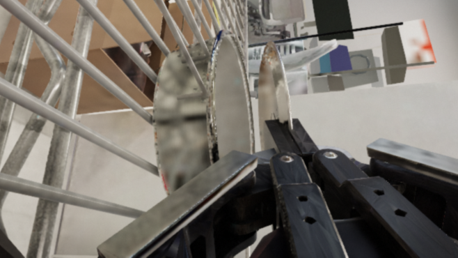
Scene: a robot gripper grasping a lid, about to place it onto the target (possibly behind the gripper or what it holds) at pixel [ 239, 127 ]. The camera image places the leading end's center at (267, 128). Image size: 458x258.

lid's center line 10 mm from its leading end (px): (284, 127)
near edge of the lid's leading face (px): (280, 128)
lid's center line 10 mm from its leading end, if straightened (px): (285, 127)
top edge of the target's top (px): (232, 31)
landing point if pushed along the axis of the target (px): (248, 129)
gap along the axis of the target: 11.3 mm
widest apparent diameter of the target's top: 201 px
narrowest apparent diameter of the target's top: 39 px
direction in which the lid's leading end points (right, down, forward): [-1.00, 0.06, 0.01]

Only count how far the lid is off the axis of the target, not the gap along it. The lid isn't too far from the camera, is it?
Yes, it is.

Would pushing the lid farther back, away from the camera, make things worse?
Yes

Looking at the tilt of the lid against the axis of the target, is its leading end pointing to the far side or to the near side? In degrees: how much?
14.2 degrees to the near side

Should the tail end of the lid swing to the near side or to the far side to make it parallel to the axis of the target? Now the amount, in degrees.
14.2 degrees to the near side

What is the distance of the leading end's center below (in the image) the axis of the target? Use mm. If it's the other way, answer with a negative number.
1.6

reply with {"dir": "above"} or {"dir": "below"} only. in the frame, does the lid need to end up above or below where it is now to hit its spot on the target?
{"dir": "above"}
